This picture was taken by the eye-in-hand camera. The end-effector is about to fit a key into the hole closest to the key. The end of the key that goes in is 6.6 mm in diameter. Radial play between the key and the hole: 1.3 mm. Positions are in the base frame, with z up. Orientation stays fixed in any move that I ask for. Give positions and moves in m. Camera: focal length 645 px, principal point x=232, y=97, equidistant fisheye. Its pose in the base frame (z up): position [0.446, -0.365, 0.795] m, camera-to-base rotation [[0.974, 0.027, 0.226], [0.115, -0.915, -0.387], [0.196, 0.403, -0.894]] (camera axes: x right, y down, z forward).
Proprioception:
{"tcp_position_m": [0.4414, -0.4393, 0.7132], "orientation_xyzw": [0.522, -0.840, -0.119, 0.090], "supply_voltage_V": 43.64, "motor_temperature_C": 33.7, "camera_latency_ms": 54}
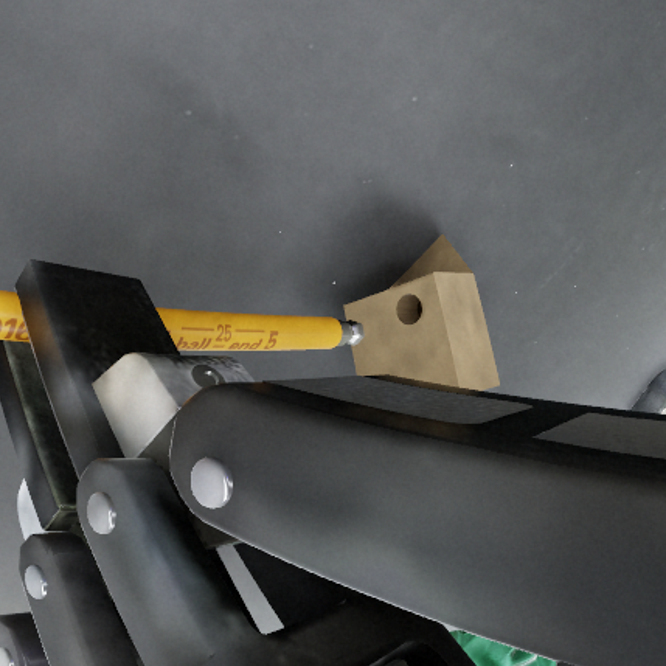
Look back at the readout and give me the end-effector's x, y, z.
[0.4414, -0.4393, 0.7132]
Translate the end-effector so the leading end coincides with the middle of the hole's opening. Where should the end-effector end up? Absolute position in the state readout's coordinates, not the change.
[0.4669, -0.4491, 0.6967]
